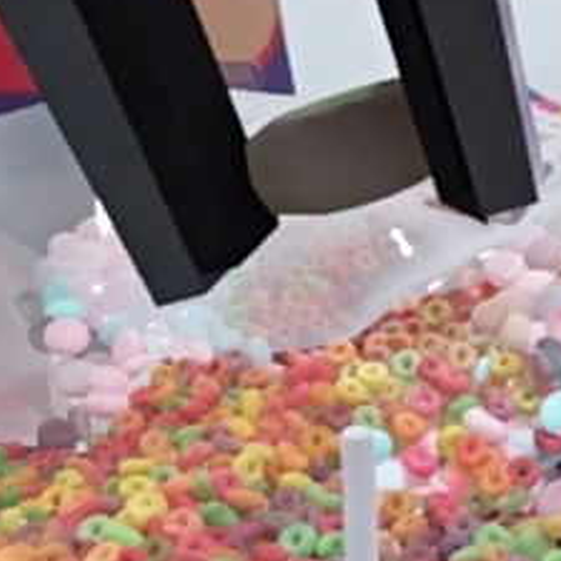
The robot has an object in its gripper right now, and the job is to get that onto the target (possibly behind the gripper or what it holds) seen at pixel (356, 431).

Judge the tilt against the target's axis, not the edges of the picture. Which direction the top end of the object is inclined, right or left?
It is inclined to the left.
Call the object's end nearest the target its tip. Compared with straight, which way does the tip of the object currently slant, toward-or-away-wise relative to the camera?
Away from the camera
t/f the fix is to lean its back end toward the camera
false
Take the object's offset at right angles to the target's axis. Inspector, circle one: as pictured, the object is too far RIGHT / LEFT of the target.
Right
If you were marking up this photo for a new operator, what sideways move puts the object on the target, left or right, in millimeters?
Left, 2.2 mm
